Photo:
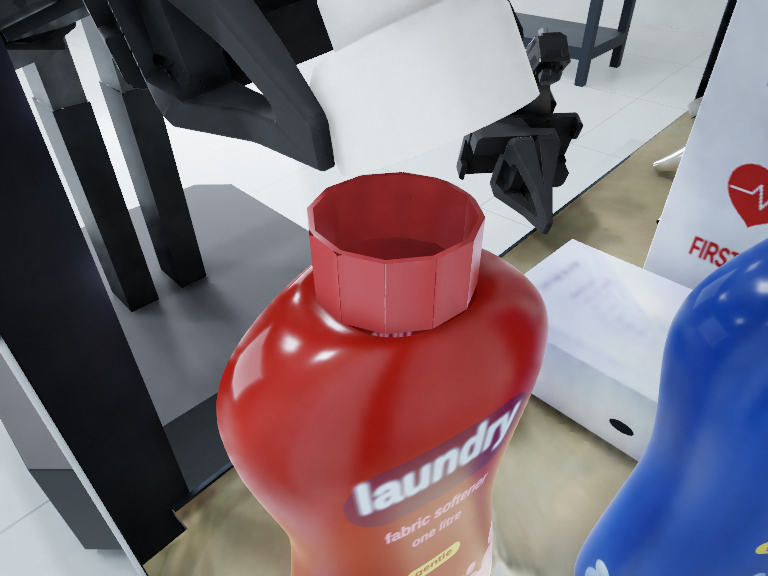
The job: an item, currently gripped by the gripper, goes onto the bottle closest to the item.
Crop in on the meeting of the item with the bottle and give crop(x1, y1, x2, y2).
crop(200, 0, 630, 430)
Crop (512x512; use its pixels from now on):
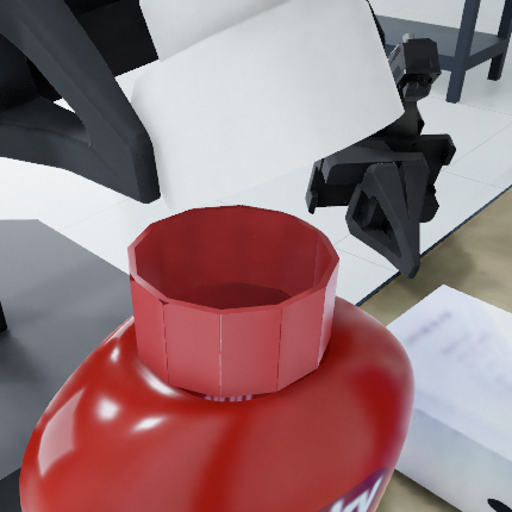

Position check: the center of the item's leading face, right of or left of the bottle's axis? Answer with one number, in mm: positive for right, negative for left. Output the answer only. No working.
8.8

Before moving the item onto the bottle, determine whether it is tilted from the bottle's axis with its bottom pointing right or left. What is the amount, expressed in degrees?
22° right

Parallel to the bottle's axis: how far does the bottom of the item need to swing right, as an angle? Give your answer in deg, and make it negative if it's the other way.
-22

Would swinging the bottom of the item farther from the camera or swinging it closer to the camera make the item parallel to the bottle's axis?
Farther

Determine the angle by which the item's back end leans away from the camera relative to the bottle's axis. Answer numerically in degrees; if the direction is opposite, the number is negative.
18

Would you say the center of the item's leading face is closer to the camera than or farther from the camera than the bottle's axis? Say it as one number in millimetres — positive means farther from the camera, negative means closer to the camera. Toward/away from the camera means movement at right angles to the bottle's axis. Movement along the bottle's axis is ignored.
5.8

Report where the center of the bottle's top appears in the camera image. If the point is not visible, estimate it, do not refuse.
[231, 252]

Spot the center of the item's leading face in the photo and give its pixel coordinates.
[280, 160]

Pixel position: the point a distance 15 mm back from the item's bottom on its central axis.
[250, 78]

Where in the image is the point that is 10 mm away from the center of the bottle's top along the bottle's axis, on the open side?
[231, 204]

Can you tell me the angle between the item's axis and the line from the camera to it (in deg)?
85

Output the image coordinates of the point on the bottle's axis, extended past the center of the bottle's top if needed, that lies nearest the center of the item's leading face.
[231, 172]

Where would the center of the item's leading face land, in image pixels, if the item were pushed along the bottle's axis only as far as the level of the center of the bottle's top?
[276, 237]
